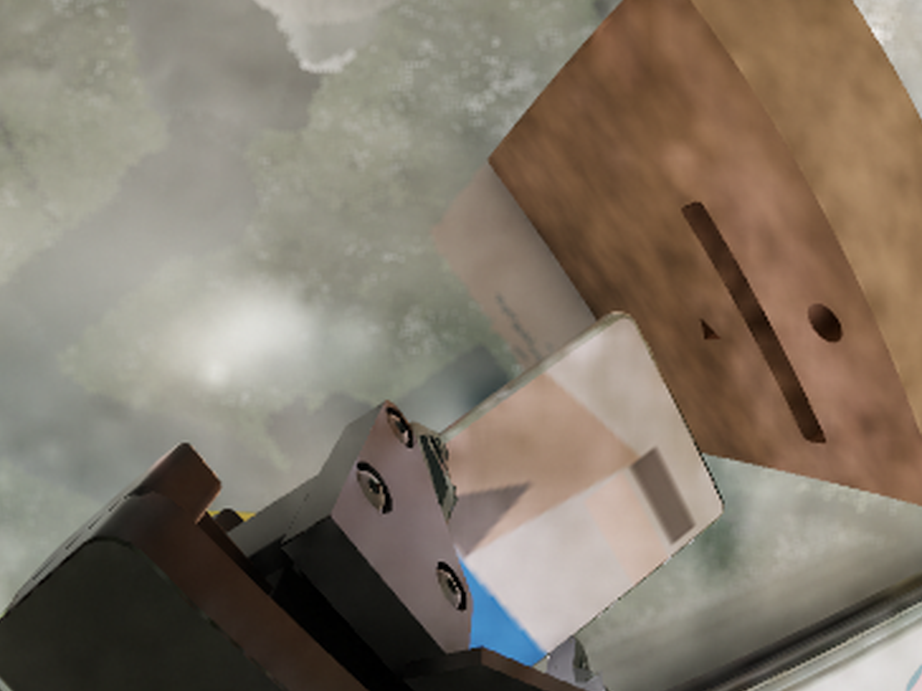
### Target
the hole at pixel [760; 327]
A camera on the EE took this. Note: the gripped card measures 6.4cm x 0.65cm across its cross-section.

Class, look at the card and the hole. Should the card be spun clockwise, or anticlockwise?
anticlockwise

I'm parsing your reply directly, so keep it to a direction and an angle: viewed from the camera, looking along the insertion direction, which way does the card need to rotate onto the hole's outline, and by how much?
counterclockwise 8°

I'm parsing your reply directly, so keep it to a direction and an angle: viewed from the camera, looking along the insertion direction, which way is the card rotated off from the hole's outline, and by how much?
clockwise 8°

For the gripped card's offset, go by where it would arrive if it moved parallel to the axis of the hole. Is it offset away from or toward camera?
Away

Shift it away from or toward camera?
Toward

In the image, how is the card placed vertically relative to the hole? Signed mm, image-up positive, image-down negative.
-4.8 mm

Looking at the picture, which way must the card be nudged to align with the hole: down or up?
Up
